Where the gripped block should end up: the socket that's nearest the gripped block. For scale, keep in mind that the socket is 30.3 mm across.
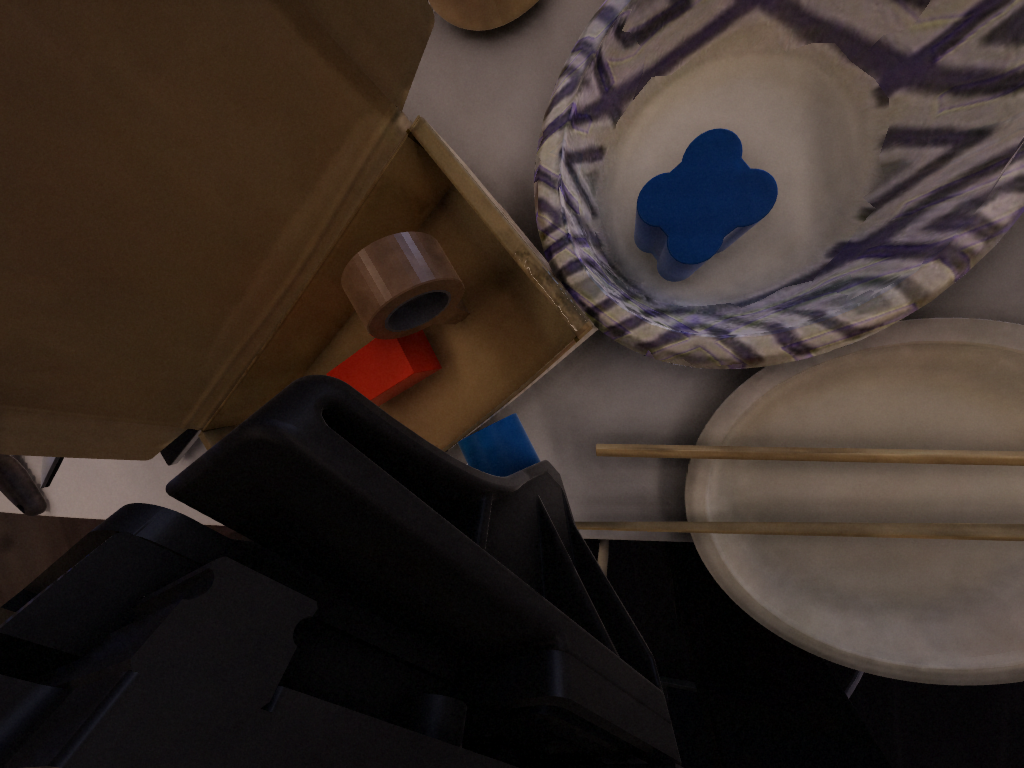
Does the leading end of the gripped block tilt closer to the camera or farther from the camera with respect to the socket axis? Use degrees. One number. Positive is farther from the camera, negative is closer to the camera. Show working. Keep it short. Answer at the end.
If it were straight, the gripped block would be seen about 92° from end-on
It's seen about 89° from end-on
Its tail end leans 92 - 89 = 3° closer to the camera, so its leading end points farther from the camera
Final answer: 3

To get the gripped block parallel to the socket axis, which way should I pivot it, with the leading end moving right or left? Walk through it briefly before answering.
Leading end at (487, 427)
20 mm back along its center line: (506, 467)
If it were straight, that would be at (509, 465)
The difference has a component of 3.2 px left
At about 2.26 px/mm, that's 3.2 / 2.26 = 1.4 mm
Its tail end leans asin(1.4 / 20) = 4° that way, so its leading end points right
Final answer: left

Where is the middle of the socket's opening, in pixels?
(419, 311)

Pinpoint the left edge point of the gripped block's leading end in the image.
(457, 442)

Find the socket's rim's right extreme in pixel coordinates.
(448, 296)

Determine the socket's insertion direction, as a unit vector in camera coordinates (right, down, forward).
[-0.51, -0.86, 0.04]

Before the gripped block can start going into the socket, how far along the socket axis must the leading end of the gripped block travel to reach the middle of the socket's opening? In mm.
61.5 mm

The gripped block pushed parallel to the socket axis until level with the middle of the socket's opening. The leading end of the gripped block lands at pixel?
(419, 311)
